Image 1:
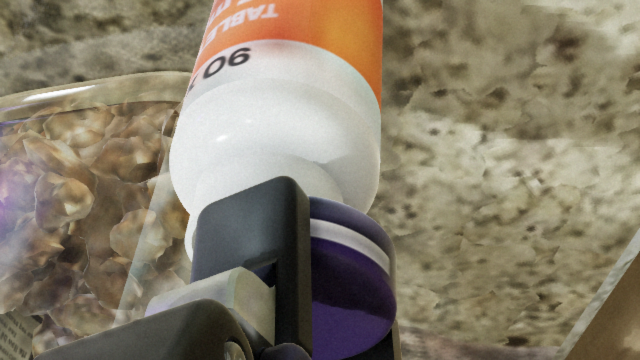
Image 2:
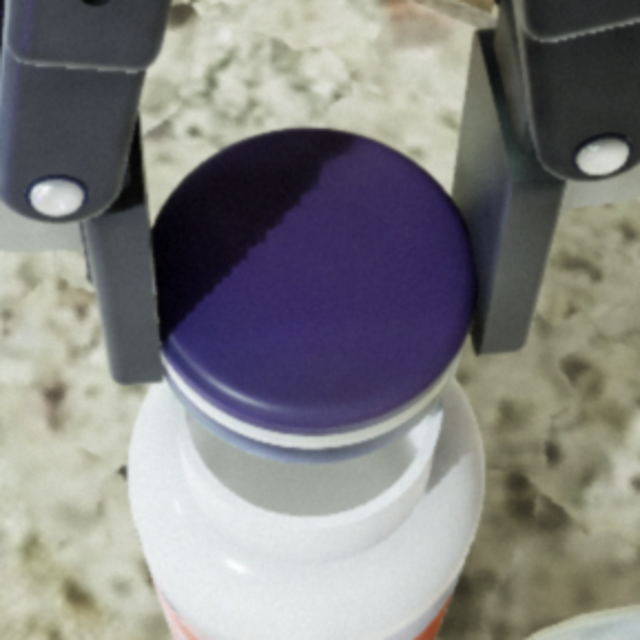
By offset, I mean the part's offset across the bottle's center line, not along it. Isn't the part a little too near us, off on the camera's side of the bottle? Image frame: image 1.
Yes

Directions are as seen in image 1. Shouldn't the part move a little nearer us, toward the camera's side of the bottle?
No

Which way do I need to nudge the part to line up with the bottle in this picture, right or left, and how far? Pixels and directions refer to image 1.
Left, 8.7 mm

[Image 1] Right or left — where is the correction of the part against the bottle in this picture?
Left

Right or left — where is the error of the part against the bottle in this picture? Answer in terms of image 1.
Right

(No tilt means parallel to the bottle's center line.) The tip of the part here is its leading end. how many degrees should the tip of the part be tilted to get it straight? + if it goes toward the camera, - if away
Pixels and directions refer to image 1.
-2°
